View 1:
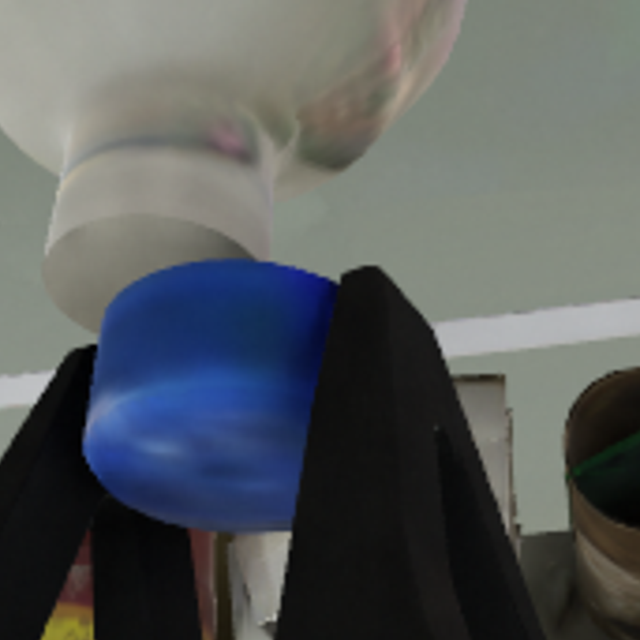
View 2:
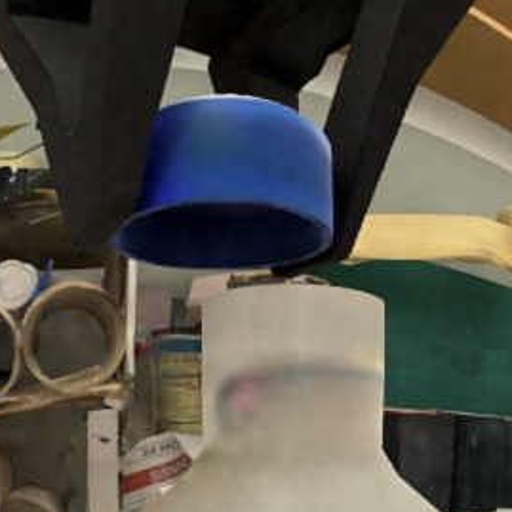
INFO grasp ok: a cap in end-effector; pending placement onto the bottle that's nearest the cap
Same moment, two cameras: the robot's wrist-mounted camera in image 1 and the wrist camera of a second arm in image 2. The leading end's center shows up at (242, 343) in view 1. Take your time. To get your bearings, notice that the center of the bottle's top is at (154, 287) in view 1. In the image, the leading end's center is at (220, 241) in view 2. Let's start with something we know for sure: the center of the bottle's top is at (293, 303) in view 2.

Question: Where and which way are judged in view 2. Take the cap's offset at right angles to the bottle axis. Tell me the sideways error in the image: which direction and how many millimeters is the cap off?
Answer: Left, 9.5 mm
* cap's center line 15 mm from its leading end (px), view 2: (224, 146)
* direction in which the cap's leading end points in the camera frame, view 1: [0.02, -0.83, 0.55]
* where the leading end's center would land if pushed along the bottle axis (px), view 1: (246, 279)
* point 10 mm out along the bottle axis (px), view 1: (145, 368)
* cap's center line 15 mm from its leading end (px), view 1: (233, 481)
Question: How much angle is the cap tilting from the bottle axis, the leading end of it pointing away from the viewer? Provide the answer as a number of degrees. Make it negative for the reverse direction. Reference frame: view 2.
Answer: -1
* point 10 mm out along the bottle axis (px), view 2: (293, 235)
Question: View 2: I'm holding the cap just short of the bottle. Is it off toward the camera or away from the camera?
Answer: It's off toward the camera.
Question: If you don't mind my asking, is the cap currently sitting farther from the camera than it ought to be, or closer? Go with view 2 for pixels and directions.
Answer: closer
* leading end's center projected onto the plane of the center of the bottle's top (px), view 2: (219, 299)
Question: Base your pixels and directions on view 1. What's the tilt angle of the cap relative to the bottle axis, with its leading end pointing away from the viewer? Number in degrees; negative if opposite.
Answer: -1
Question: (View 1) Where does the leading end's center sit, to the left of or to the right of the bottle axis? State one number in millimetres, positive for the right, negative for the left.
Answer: +9.5
